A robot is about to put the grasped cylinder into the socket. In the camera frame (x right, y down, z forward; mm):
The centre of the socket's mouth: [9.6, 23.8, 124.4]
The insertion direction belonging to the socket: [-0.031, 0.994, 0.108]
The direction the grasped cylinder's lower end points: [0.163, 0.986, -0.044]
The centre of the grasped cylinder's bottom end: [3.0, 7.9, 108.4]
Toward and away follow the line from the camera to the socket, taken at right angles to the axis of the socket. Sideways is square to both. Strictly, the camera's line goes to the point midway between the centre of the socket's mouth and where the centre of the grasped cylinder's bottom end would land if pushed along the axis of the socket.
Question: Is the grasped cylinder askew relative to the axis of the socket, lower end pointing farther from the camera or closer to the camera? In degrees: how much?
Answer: 8° closer
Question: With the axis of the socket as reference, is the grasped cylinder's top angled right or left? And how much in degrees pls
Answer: 12° left
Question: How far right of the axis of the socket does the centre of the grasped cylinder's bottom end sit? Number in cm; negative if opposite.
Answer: -0.6
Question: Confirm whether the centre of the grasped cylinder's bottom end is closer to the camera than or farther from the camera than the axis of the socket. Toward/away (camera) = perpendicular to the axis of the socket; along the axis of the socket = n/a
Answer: Closer
